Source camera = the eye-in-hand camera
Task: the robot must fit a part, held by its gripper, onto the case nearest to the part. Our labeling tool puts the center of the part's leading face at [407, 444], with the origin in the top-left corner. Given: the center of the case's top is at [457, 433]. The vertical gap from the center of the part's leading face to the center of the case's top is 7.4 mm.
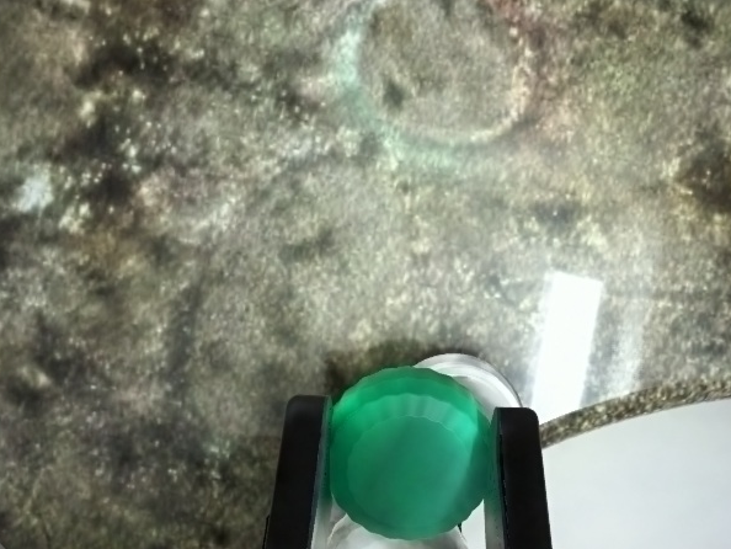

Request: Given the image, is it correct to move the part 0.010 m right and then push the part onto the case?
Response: No. Tilt the part's rear end 13.7 deg up in the image, pivoting on its leading end. Then make that move, and push it straight on.
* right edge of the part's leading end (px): [492, 444]
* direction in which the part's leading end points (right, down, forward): [0.01, -0.24, 0.97]
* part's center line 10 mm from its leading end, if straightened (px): [409, 459]
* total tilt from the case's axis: 13.7 deg
